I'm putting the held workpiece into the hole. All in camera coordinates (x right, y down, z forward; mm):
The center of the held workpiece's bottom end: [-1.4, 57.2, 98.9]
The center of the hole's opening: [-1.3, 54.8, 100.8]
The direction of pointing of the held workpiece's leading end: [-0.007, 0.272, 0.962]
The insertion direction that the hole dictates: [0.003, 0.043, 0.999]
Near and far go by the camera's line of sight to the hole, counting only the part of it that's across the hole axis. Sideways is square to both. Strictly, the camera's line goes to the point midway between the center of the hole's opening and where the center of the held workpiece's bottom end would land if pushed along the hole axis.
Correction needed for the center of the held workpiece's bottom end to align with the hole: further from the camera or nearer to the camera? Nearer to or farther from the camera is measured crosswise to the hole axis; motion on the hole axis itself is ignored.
Nearer
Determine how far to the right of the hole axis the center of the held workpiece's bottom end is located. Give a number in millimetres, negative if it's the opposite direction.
-0.1
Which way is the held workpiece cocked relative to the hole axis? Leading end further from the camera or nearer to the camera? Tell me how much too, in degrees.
13 degrees further
